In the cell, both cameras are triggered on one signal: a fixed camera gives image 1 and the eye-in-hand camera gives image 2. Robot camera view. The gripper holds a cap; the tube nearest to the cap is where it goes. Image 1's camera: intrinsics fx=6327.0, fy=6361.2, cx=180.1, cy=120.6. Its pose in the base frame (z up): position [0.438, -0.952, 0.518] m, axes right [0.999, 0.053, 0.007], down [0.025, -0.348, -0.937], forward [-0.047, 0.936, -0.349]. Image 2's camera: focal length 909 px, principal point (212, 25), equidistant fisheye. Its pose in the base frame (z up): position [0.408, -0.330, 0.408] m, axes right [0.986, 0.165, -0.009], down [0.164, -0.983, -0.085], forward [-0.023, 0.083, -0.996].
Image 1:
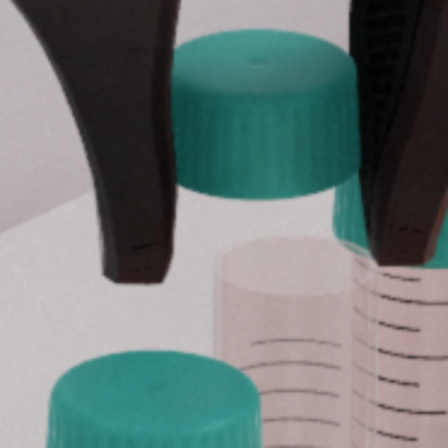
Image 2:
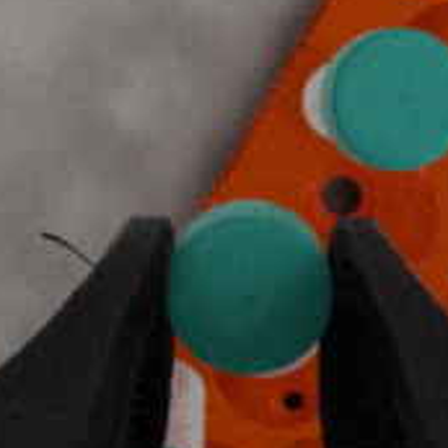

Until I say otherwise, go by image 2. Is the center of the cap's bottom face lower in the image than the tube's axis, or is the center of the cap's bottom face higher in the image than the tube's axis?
higher

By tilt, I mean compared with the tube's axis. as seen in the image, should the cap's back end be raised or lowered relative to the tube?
it should be raised.

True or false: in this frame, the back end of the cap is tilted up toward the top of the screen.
False

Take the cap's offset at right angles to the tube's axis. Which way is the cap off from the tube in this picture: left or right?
left

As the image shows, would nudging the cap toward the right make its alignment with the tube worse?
No
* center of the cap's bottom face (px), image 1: (257, 160)
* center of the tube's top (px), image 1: (295, 264)
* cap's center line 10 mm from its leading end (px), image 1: (258, 68)
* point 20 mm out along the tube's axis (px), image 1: (298, 77)
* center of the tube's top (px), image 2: (267, 321)
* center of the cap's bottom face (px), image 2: (248, 278)
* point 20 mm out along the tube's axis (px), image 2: (275, 360)
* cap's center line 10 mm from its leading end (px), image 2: (249, 297)
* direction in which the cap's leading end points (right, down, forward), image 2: [0.02, 0.05, 1.00]
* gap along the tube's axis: 8.3 mm
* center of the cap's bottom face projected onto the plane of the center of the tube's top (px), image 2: (246, 267)
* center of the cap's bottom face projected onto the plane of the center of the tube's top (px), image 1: (256, 236)

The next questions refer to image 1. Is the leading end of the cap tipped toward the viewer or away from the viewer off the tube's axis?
away

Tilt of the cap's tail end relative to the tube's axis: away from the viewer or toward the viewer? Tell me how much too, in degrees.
toward, 2°
